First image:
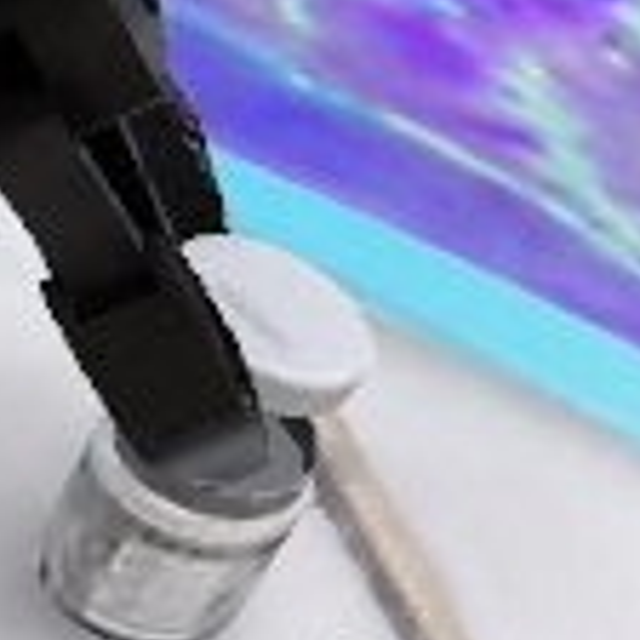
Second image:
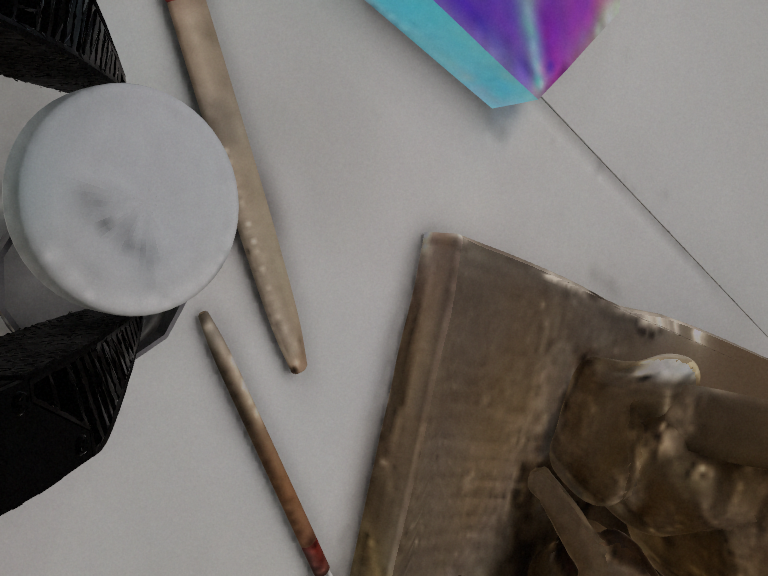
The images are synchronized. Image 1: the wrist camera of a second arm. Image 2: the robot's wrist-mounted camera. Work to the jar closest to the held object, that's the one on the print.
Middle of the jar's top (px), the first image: [224, 428]
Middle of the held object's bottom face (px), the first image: [251, 337]
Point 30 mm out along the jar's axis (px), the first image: [278, 341]
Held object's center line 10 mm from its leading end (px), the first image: [274, 310]
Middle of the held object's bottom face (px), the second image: [125, 202]
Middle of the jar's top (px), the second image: [102, 279]
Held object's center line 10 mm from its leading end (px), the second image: [143, 202]
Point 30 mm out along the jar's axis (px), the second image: [140, 290]
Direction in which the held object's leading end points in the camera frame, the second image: [-0.75, -0.08, 0.65]
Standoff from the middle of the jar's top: 13 mm
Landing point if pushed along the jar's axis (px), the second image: [108, 202]
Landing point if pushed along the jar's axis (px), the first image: [227, 376]
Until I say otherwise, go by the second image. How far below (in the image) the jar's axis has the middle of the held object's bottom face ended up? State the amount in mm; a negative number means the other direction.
-22
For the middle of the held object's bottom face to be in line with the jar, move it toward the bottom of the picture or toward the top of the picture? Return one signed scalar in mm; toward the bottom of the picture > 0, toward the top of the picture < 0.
22
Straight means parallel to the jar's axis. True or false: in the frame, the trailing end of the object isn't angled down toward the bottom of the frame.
True
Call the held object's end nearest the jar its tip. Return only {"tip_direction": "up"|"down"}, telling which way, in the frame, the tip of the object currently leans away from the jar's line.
{"tip_direction": "down"}
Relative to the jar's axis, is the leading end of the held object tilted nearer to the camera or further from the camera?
Nearer
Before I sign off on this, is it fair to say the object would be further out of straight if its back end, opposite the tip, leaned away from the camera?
Yes
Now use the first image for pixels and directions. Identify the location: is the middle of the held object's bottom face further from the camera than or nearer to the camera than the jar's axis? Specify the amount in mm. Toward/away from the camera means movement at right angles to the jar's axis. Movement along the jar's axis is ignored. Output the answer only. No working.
21 mm further
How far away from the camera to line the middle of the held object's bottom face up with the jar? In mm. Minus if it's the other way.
-21
